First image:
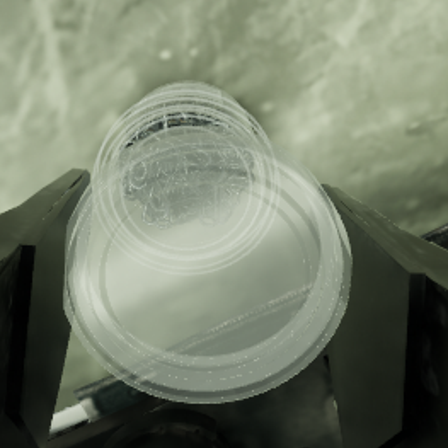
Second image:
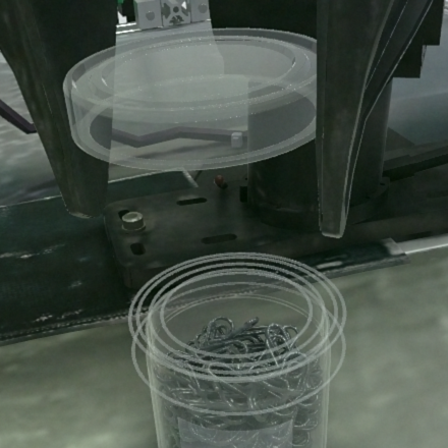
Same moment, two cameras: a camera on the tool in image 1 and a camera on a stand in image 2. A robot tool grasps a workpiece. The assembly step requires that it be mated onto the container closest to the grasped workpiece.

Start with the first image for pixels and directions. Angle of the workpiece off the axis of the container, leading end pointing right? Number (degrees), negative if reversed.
0
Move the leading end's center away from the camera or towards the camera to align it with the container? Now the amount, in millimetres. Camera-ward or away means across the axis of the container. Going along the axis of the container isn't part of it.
5.3 mm away
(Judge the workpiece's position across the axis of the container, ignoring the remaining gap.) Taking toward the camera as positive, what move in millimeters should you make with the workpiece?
-5.3 mm
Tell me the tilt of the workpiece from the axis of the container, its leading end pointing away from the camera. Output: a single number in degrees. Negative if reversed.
0
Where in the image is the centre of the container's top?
(186, 191)
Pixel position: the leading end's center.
(204, 255)
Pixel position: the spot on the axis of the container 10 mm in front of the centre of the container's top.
(185, 202)
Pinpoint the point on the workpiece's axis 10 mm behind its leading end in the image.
(205, 277)
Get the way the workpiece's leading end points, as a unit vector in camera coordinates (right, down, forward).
[0.00, -0.30, 0.95]
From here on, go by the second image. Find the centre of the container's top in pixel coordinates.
(235, 307)
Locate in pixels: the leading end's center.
(201, 117)
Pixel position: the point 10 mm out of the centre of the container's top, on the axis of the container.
(233, 276)
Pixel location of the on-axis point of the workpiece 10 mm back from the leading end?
(197, 72)
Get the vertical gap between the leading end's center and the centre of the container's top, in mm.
55.9
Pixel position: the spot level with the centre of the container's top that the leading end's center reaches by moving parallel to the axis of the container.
(214, 316)
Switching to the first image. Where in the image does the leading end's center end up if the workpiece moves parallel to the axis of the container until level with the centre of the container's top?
(201, 175)
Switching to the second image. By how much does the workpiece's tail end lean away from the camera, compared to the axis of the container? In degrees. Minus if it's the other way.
0
